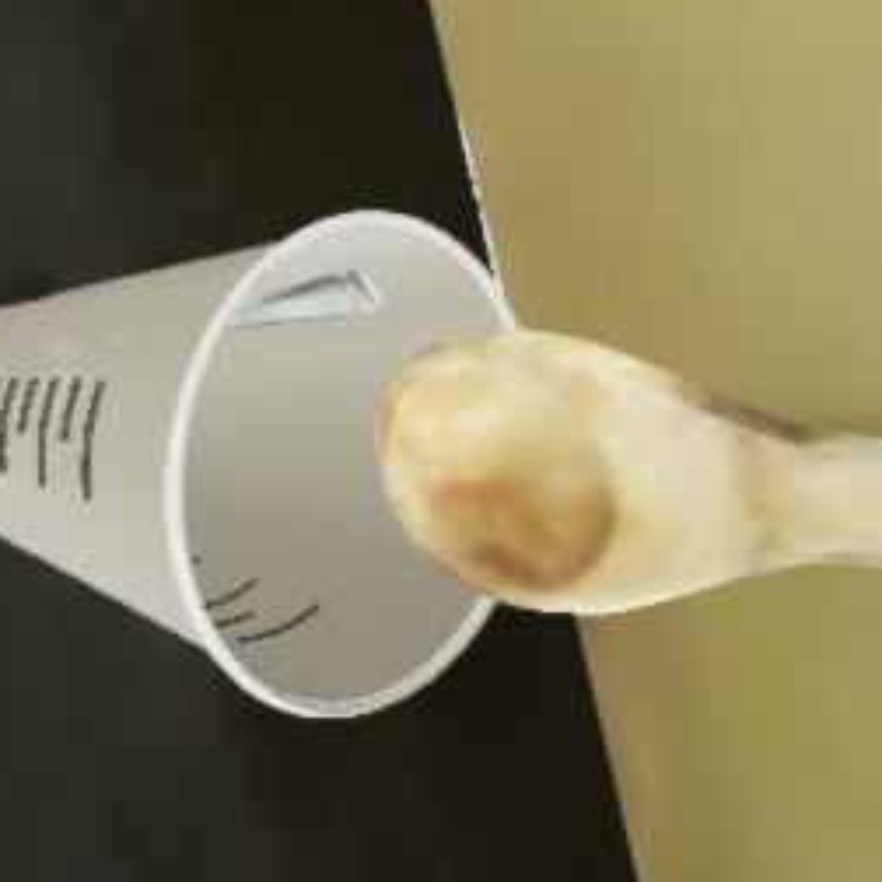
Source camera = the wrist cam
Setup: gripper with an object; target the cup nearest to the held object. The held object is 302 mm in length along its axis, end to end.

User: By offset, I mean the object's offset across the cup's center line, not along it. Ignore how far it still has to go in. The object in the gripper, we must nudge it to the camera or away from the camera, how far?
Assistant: Away from the camera, 8 mm.
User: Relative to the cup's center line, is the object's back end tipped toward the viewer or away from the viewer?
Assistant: toward
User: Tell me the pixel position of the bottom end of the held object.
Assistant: [390, 459]
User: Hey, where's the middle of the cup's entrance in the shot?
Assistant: [381, 452]
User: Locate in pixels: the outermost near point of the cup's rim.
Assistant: [187, 427]
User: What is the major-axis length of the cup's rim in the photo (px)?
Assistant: 487 px
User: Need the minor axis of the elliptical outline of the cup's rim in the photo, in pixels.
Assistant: 343 px
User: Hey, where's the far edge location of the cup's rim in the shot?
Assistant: [530, 470]
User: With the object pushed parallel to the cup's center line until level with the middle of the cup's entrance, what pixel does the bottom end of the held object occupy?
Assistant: [352, 454]
